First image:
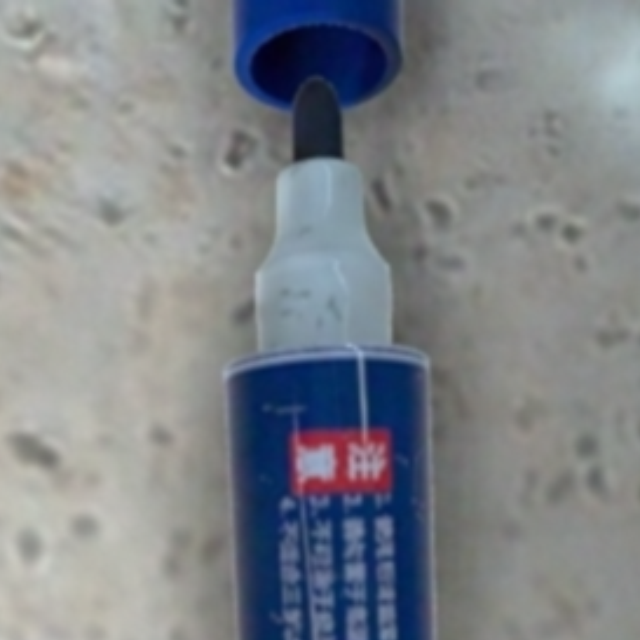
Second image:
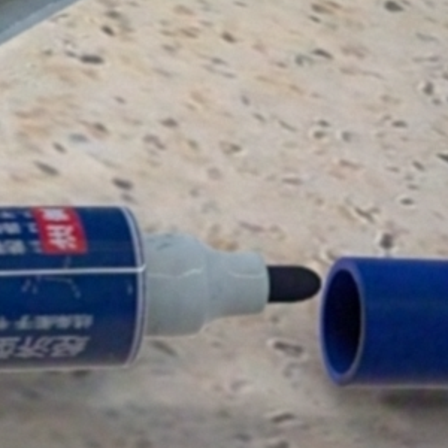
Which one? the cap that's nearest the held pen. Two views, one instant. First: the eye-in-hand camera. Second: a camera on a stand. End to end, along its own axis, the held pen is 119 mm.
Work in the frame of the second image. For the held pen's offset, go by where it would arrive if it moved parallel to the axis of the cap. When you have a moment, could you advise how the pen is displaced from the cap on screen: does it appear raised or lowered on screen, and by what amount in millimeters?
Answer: Raised, 4.4 mm
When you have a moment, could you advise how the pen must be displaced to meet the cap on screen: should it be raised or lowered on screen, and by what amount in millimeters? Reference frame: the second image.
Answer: Lowered, 4.4 mm
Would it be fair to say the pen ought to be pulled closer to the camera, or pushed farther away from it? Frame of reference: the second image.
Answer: pushed
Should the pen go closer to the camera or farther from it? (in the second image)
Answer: Farther
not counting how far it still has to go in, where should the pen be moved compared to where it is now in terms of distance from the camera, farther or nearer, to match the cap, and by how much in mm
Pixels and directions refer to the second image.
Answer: farther, 2.5 mm
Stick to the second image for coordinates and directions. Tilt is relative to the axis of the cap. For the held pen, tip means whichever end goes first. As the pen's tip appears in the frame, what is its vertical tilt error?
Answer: Tip tilted up
